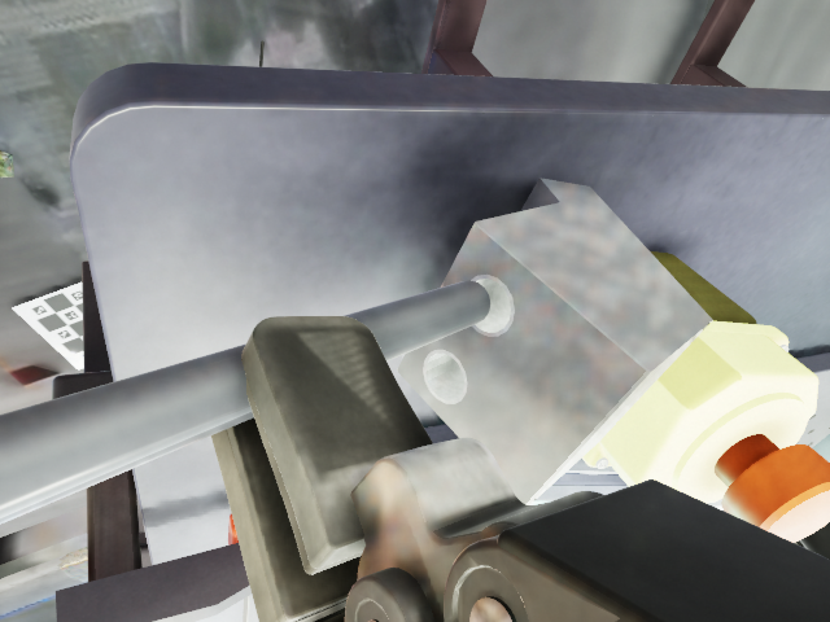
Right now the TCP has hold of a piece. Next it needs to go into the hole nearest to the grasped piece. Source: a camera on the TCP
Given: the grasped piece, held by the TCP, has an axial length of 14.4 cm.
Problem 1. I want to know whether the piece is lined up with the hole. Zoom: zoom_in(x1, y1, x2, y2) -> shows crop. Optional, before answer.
zoom_in(320, 180, 520, 380)
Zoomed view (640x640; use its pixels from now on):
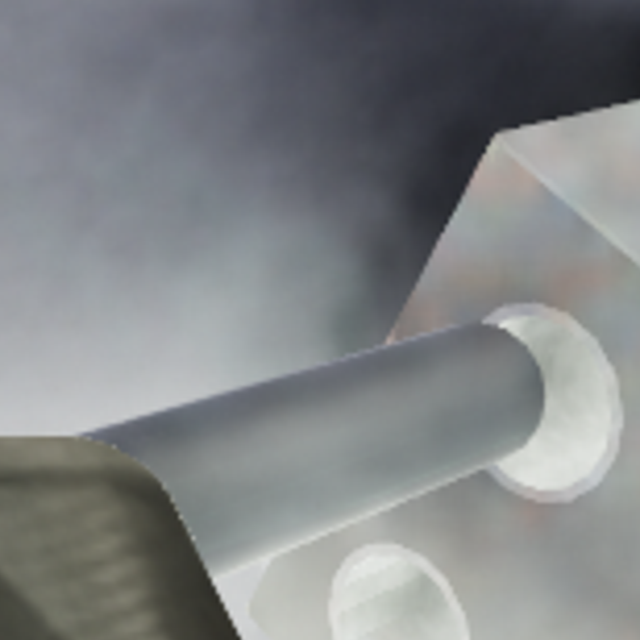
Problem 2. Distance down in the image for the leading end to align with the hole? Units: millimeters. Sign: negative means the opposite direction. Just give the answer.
+2.3
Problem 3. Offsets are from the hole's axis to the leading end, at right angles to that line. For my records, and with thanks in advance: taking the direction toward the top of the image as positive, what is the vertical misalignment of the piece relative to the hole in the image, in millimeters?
+2.3 mm
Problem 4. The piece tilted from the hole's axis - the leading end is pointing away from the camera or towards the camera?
away
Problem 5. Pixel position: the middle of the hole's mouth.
(536, 403)
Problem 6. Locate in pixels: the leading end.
(493, 389)
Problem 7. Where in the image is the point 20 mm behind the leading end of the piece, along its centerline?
(356, 439)
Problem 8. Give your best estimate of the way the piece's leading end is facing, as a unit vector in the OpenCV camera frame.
[0.56, -0.19, 0.80]
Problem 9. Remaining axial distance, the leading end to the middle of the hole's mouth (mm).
5.0 mm
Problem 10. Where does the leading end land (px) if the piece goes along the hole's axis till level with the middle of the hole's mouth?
(530, 374)
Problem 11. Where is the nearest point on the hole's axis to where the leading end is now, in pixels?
(499, 418)
